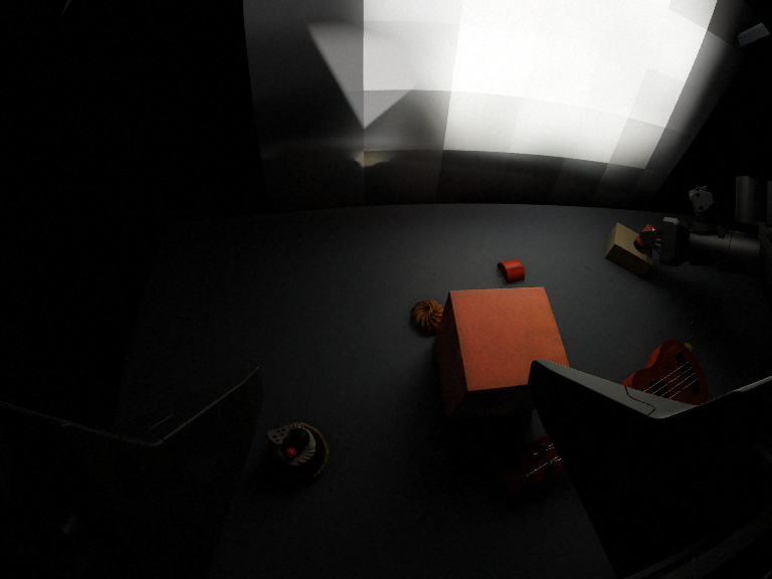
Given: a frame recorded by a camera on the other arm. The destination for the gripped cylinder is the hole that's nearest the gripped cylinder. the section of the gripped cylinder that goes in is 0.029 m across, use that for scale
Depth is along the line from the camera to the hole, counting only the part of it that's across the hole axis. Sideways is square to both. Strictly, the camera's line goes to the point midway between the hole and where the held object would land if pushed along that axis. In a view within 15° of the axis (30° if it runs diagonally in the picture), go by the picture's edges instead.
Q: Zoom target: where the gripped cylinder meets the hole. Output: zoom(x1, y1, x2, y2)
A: zoom(600, 190, 710, 300)
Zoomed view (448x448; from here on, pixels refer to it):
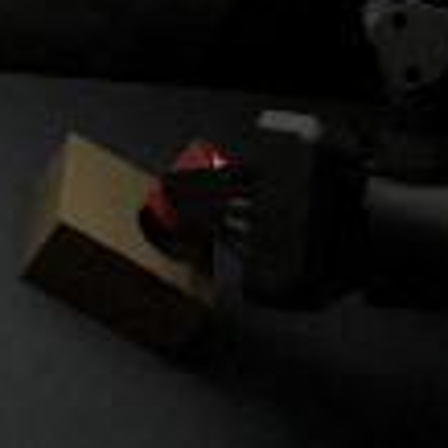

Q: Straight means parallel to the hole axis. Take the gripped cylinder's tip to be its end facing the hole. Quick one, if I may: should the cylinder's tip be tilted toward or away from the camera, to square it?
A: Away
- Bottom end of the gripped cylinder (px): [171, 220]
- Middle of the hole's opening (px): [168, 233]
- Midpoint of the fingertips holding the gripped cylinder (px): [178, 189]
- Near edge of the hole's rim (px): [155, 250]
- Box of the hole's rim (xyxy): [136, 204, 198, 263]
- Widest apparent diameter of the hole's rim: 76 px
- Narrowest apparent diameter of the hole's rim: 40 px
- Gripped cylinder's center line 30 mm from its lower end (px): [218, 168]
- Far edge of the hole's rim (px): [179, 217]
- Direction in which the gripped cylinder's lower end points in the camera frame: [-0.28, 0.60, 0.75]
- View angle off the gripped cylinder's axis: 72°
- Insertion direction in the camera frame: [-0.03, 0.57, 0.82]
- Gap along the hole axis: 5.3 mm
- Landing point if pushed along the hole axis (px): [165, 228]
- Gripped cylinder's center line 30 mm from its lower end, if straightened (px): [209, 168]
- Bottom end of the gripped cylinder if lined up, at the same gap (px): [174, 224]
